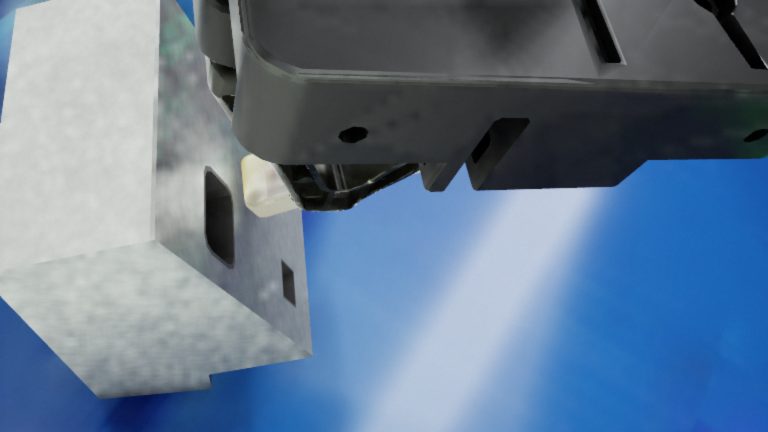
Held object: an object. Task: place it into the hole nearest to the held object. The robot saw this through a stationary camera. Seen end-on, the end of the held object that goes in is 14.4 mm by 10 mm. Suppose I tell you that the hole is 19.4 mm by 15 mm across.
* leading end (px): (248, 189)
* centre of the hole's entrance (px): (219, 217)
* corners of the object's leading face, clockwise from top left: (237, 156), (254, 173), (259, 222), (241, 207)
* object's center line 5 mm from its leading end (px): (267, 183)
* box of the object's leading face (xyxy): [237, 156, 259, 222]
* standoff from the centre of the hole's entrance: 3.1 mm
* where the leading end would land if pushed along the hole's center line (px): (236, 191)
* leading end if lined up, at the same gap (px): (233, 215)
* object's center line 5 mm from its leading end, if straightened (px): (267, 185)
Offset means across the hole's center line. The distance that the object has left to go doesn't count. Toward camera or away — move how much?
14.5 mm toward the camera.
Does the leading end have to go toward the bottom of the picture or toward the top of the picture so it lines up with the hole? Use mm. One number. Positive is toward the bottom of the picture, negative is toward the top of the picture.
5.2
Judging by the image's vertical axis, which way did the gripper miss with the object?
Up
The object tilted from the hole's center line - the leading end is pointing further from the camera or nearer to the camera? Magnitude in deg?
2° further
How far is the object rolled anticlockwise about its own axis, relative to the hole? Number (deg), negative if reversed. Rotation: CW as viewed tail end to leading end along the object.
0
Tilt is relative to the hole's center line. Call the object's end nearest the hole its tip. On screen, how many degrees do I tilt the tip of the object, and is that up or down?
5°, up
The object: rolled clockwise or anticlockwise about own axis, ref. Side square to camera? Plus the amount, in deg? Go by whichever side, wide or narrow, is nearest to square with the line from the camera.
32° clockwise
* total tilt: 6°
